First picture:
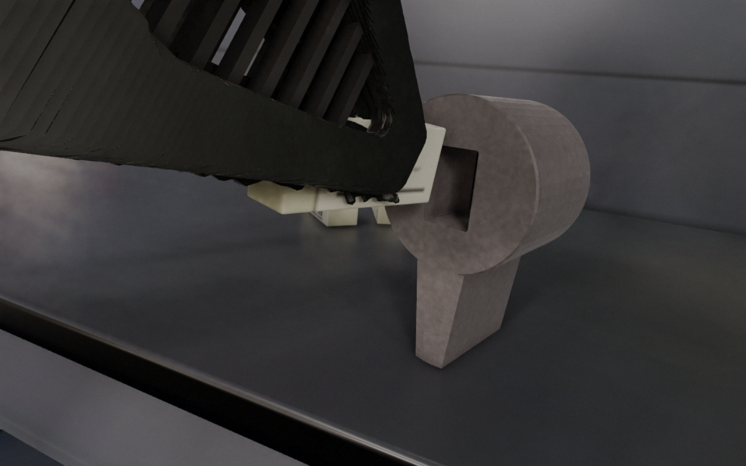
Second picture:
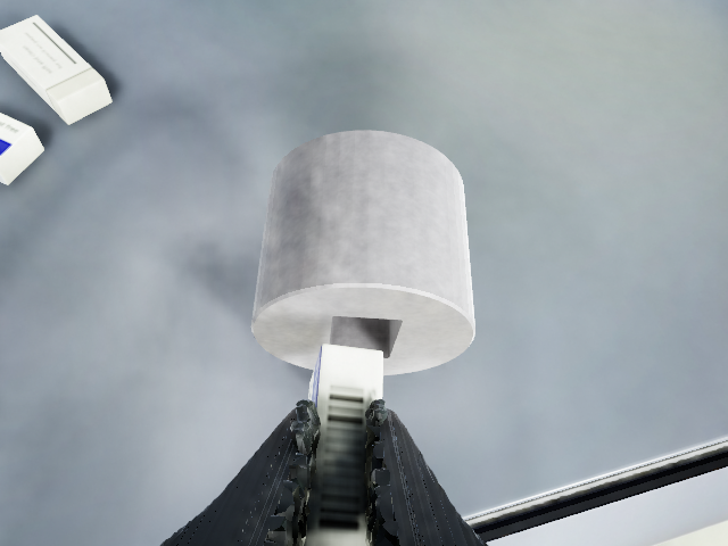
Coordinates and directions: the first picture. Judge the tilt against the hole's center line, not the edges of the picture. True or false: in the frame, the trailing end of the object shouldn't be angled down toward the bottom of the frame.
False

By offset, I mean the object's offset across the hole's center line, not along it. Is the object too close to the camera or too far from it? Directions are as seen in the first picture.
Too far

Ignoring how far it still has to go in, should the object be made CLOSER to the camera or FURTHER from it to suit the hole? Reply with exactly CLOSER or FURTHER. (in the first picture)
CLOSER

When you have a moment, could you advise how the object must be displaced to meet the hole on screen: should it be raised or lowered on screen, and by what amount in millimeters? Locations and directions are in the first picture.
Lowered, 7.2 mm

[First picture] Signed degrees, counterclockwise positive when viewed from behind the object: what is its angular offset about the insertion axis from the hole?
-6

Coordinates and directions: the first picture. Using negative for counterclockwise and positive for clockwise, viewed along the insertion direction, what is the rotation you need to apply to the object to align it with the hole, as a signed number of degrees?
-6°
